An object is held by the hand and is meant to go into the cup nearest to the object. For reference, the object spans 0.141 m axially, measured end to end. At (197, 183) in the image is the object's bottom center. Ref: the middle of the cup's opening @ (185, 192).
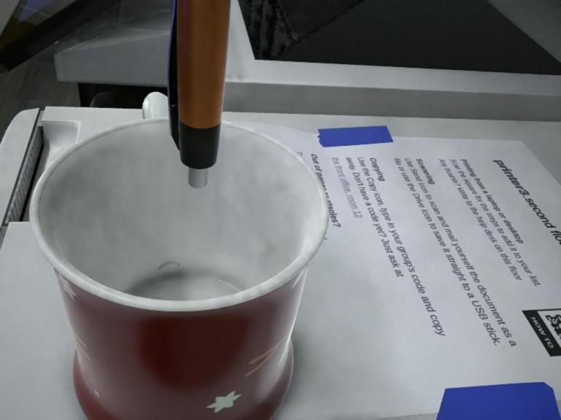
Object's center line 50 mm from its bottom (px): (203, 24)
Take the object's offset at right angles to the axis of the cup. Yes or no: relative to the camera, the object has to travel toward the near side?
No
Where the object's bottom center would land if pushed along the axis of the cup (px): (197, 201)
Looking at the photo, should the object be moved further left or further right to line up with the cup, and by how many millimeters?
Further left, 4 mm
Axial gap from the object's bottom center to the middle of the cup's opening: 0.7 cm
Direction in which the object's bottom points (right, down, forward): [-0.13, 0.74, 0.66]
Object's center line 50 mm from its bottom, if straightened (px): (204, 23)
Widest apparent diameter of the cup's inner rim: 279 px
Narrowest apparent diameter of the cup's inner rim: 180 px
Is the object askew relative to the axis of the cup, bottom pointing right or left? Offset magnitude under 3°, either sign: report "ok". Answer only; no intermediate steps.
ok
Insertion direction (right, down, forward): [-0.14, 0.74, 0.65]
